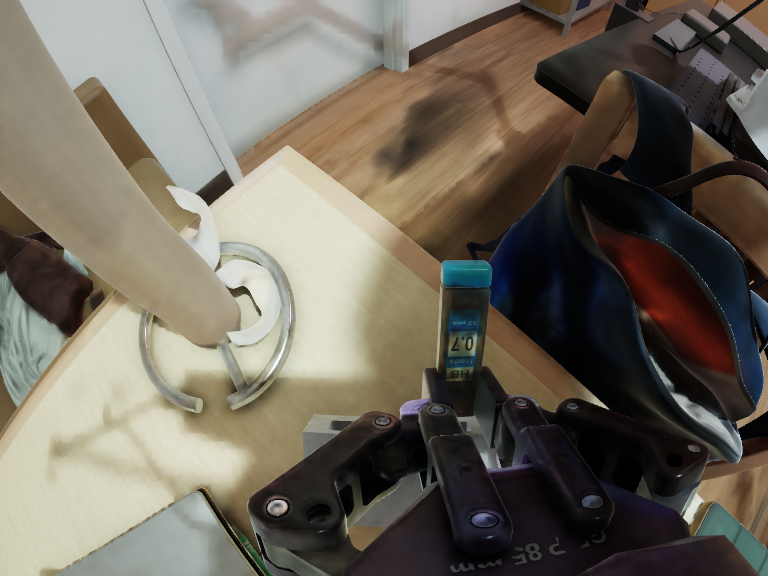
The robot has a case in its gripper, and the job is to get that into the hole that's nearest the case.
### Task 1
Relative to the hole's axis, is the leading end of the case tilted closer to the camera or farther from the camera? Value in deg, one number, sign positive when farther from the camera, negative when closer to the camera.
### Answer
+21
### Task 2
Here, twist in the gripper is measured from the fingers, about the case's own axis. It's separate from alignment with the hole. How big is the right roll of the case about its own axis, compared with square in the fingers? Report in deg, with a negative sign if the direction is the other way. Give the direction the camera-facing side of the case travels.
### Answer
-1
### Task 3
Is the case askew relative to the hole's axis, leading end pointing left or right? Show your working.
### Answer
Leading end at (453, 412)
50 mm back along its center line: (462, 319)
If it were straight, that would be at (457, 307)
The difference has a component of 4.8 px right
At about 2.29 px/mm, that's 4.8 / 2.29 = 2.1 mm
Its tail end leans asin(2.1 / 50) = 2° that way, so its leading end points left
So: Left
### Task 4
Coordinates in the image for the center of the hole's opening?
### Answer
(446, 426)
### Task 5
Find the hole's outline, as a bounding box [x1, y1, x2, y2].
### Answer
[421, 421, 472, 432]
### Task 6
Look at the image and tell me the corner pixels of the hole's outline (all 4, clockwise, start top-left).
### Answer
(421, 422), (466, 421), (472, 431), (423, 432)
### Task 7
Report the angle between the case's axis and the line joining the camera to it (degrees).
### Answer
49 deg
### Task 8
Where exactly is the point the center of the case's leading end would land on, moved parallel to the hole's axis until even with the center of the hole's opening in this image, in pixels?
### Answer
(452, 426)
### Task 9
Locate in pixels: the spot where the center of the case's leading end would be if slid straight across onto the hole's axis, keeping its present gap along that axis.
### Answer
(446, 412)
